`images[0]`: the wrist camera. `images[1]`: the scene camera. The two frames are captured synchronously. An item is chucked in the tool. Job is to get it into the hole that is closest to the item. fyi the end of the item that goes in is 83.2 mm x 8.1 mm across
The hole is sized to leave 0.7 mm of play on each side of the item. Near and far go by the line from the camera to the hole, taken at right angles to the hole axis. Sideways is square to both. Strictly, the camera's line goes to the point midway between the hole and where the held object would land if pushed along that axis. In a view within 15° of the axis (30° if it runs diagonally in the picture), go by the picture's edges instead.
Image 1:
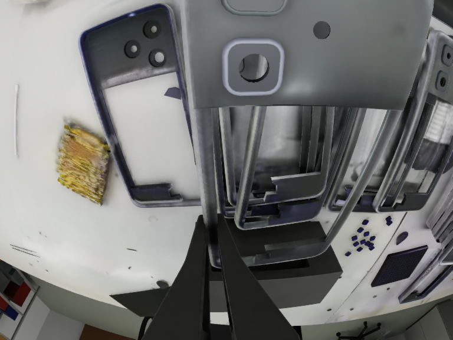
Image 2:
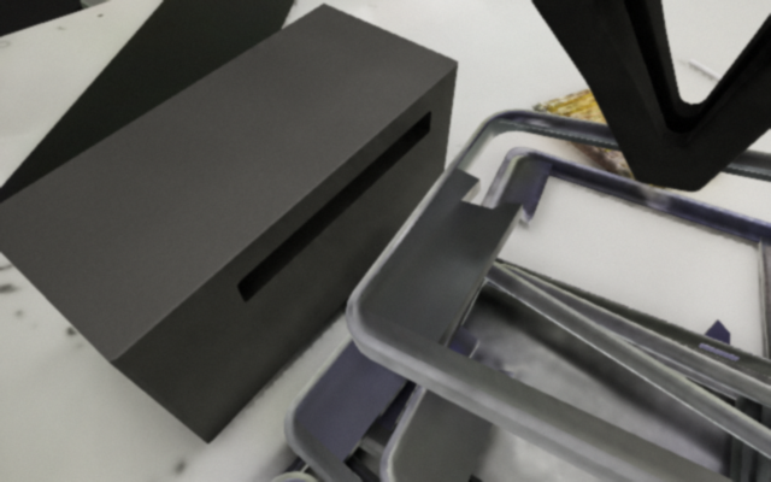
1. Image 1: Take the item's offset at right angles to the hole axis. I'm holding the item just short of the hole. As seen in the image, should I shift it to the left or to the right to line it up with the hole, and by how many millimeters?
To the left, 3 mm
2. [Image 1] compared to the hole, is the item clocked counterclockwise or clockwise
counterclockwise
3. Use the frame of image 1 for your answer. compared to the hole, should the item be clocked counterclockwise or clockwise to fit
clockwise
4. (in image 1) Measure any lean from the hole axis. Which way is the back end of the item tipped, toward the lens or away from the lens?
Toward the lens
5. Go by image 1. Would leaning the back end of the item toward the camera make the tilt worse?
Yes
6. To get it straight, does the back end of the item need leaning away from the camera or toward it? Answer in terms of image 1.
Away from the camera
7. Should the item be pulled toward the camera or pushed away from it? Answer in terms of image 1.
pushed
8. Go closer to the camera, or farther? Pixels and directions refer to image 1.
Farther.
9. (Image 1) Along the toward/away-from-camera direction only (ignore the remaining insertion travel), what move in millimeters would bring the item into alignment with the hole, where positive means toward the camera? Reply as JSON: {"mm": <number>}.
{"mm": -12}
